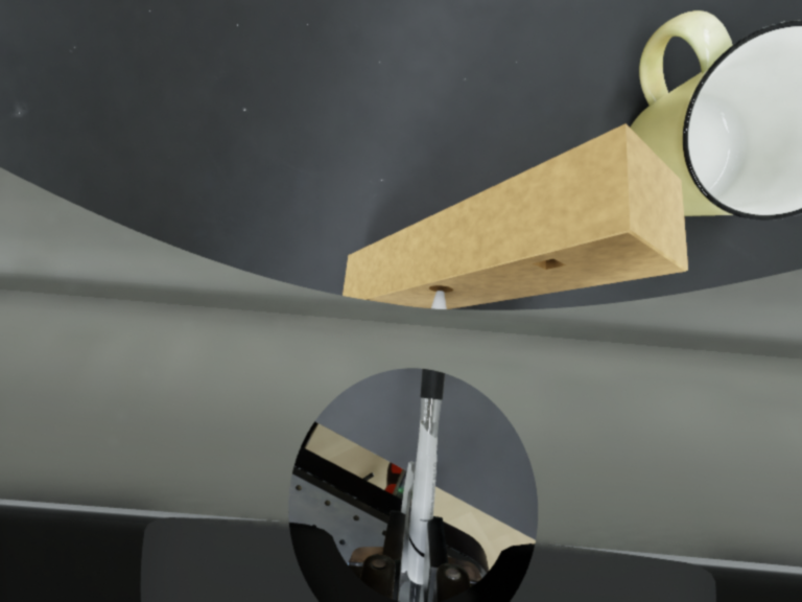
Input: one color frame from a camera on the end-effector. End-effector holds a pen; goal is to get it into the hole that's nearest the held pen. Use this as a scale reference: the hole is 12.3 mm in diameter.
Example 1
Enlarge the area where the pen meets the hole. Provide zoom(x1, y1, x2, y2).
zoom(380, 240, 490, 350)
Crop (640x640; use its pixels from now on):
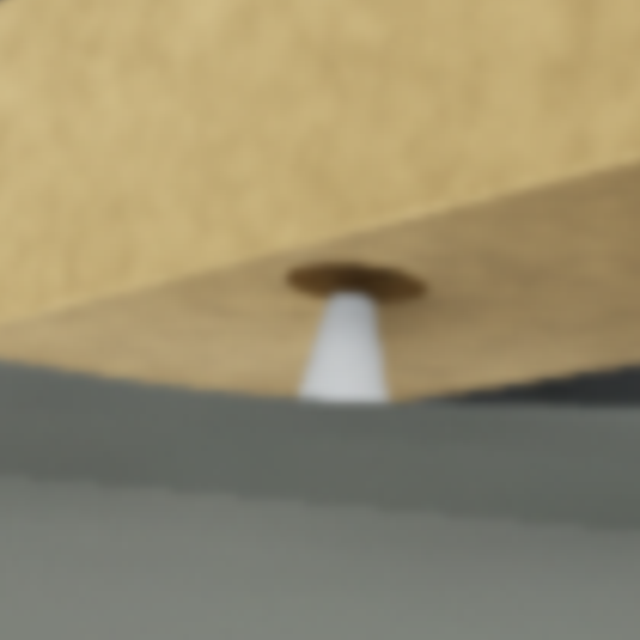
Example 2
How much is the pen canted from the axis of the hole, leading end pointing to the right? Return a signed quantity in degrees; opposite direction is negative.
0.2
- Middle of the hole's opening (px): (355,283)
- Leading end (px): (351,297)
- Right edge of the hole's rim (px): (427,289)
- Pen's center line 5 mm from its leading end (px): (346,353)
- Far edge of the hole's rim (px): (354,302)
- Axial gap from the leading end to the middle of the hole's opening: 0.3 mm
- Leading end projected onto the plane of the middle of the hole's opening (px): (351,294)
